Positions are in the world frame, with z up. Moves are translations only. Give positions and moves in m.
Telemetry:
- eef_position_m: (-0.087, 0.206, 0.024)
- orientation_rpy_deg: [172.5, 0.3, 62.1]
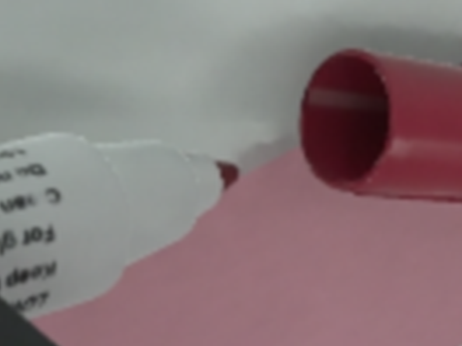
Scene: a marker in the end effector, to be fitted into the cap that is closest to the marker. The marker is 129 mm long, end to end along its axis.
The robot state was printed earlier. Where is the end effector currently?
(-0.087, 0.206, 0.024)
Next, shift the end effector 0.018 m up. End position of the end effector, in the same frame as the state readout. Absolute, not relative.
(-0.087, 0.206, 0.042)
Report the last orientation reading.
[172.5, 0.3, 62.1]
